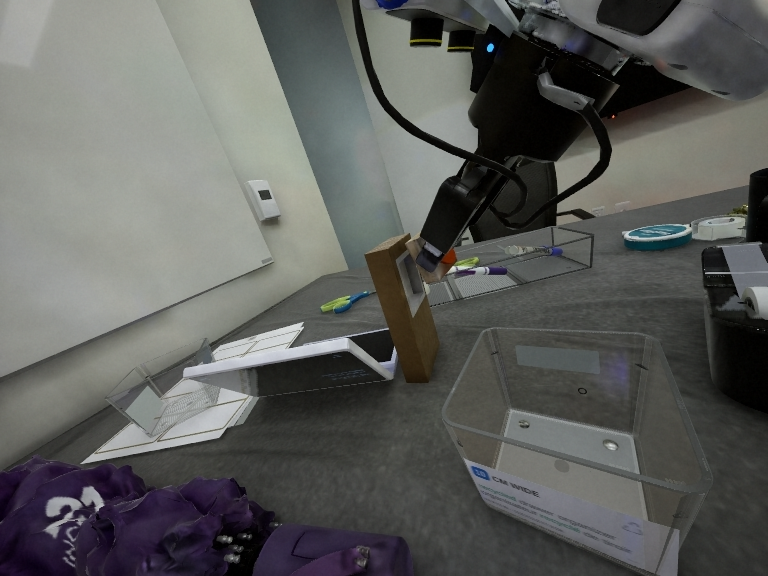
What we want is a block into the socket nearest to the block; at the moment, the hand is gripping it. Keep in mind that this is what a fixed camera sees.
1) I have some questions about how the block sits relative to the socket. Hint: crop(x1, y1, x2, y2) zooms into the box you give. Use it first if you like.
crop(360, 150, 530, 320)
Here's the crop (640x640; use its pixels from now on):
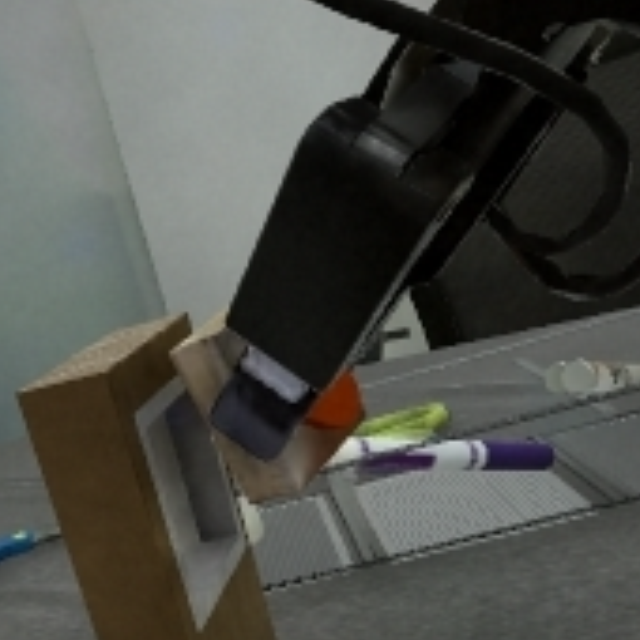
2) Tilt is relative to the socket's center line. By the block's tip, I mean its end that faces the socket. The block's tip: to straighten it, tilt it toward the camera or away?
Toward, by 21°.
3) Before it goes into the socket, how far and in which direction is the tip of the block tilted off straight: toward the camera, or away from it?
21° away from the camera
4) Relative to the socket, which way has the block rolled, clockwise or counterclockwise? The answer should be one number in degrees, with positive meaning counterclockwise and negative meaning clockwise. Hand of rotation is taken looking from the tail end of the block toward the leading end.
+5
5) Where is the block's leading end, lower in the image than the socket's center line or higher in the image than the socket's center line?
Higher
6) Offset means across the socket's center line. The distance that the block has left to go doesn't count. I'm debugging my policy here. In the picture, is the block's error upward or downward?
Upward
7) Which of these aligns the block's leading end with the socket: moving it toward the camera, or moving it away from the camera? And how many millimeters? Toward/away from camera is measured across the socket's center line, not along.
Unclear from this view: probably between 17.0 mm toward and 2.0 mm toward. I'd look again from closer, or from another side.
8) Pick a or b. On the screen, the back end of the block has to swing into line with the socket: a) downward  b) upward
a
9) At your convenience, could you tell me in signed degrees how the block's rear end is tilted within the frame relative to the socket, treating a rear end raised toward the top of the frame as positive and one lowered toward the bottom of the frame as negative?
+5°
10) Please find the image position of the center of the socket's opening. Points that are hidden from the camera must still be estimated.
x=197, y=487
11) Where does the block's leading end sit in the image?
x=248, y=395
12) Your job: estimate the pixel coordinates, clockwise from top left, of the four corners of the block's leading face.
x=166, y=353, x=246, y=290, x=318, y=431, x=249, y=507
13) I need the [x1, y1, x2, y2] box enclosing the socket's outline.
[145, 379, 239, 608]
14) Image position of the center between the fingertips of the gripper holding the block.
x=279, y=399
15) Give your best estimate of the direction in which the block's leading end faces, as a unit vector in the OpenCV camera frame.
[-0.66, 0.19, 0.72]
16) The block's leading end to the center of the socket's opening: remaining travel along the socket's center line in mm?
18.4 mm
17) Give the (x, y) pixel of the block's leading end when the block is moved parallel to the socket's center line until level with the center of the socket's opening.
x=190, y=407
